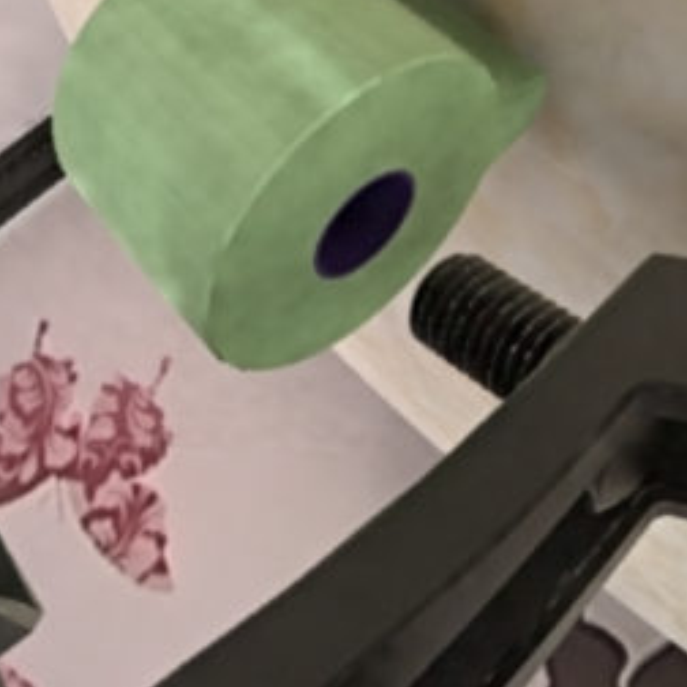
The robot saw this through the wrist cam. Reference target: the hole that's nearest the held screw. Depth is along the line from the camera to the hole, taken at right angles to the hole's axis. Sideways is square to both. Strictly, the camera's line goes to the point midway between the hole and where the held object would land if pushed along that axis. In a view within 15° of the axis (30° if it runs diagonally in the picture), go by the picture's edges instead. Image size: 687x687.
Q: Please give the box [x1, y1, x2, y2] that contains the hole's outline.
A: [318, 175, 411, 274]
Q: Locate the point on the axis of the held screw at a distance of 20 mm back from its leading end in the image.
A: [559, 374]
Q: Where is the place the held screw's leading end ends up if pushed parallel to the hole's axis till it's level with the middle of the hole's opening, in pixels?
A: [375, 238]
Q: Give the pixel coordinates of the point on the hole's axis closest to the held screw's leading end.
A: [433, 285]
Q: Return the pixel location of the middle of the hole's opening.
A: [366, 225]
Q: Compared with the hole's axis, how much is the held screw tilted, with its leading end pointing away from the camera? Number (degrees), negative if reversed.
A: 13
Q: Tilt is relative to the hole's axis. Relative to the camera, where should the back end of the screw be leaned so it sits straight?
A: Away from the camera
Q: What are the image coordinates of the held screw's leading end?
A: [440, 295]
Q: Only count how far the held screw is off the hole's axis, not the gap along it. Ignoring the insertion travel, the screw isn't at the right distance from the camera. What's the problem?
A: It's too far from the camera.
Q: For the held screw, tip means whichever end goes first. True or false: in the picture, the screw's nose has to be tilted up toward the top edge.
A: True
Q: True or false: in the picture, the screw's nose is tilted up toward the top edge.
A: False
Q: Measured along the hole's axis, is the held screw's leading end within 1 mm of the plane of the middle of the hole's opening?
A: no
